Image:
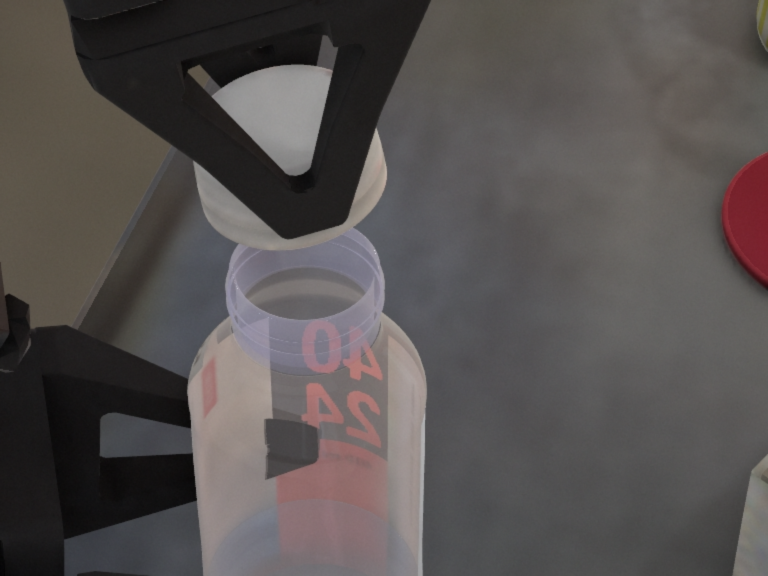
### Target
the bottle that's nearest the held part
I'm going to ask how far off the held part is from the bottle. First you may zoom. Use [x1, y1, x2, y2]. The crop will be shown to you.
[190, 70, 550, 430]
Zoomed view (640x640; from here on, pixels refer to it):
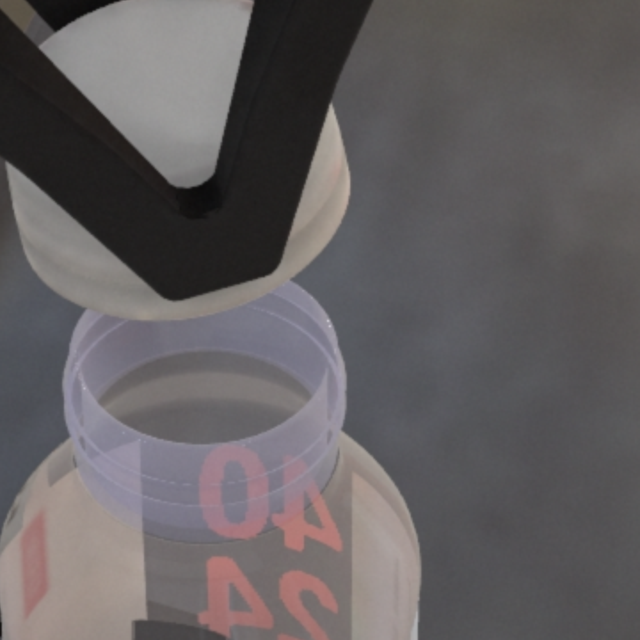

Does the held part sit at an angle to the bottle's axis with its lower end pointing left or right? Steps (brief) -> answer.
Lower end at (186, 210)
20 mm back along its center line: (157, 88)
If it were straight, that would be at (183, 90)
The difference has a component of 25.1 px left
At about 8.24 px/mm, that's 25.1 / 8.24 = 3.0 mm
Its top leans asin(3.0 / 20) = 9° that way, so its lower end points right
Final answer: right

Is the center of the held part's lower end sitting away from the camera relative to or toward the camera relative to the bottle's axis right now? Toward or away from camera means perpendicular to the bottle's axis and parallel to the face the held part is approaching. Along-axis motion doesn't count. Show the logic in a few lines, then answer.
Lower end at (186, 210), bottle at (203, 350)
Gap along the axis ≈ 22.3 mm
Pushed straight on, it lands at (190, 335)
Its miss has a component of 15.7 px away from the camera
Scale that way ≈ 5.54 px/mm
Offset = 15.7 / 5.54 = 2.8 mm
Final answer: away

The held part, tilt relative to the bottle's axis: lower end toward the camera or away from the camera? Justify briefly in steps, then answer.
If it were straight, the held part would be seen about 46° from end-on
It's seen about 49° from end-on
Its top leans 49 - 46 = 3° away from the camera, so its lower end points toward the camera
Final answer: toward

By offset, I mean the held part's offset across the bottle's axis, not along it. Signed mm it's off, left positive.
1.7 mm

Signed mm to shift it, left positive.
-1.7 mm

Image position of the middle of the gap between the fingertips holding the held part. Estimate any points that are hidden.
(187, 171)

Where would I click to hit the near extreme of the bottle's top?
(206, 450)

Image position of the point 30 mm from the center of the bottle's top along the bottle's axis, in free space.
(199, 180)

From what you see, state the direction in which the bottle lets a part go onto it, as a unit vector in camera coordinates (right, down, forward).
[-0.01, 0.69, 0.72]

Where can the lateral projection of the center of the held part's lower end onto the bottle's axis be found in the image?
(200, 225)
